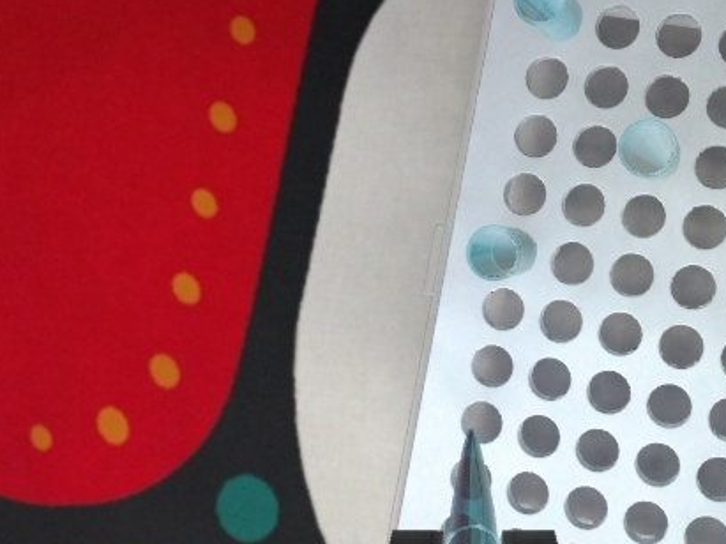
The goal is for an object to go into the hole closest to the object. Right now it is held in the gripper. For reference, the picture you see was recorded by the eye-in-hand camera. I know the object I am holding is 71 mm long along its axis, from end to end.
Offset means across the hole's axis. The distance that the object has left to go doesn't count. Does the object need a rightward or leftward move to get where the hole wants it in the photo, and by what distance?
Rightward, 1.7 mm

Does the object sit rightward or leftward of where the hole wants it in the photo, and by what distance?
Leftward, 1.7 mm

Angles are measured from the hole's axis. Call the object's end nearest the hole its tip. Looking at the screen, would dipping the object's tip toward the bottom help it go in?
Yes

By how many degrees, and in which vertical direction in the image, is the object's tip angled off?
8° up

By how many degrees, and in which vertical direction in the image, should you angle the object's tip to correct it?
8° down

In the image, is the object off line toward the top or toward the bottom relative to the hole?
Toward the bottom

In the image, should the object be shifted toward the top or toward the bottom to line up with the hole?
Toward the top

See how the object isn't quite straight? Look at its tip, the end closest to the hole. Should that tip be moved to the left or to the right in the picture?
Right
